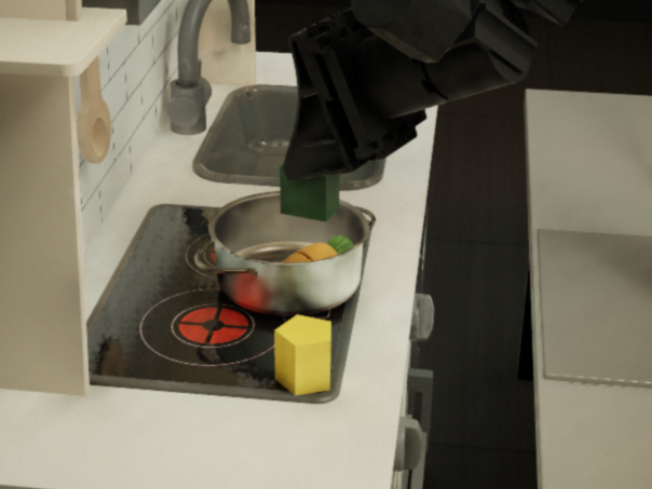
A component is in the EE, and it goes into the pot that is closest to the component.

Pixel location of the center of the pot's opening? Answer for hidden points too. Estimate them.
[289, 225]

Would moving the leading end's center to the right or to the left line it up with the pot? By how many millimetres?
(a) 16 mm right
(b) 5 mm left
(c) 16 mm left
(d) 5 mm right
c

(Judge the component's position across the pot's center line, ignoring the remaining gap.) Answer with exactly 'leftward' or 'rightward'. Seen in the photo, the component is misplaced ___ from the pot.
rightward

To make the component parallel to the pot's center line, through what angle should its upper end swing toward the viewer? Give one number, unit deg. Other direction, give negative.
0.3

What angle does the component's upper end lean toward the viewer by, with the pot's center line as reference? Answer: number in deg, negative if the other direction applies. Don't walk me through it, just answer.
-0.3

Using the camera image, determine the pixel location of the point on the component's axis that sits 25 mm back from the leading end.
[309, 180]

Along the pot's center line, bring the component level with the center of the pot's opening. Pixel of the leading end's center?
[309, 229]

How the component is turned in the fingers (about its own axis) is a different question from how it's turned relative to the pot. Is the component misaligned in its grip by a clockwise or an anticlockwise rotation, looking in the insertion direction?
Anticlockwise

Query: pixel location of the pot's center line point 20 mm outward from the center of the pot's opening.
[289, 201]

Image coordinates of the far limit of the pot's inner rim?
[289, 192]

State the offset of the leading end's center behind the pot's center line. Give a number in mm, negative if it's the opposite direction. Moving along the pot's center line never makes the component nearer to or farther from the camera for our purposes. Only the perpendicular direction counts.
-7

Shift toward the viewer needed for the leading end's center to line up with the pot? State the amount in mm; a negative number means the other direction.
-7

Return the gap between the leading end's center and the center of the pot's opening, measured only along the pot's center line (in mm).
16 mm

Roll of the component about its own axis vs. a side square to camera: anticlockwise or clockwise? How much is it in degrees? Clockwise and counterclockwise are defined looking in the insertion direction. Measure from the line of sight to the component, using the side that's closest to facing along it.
clockwise, 23.2°

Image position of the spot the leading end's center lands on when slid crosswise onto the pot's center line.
[289, 205]

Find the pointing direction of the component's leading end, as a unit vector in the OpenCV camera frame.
[0.01, 0.88, 0.47]
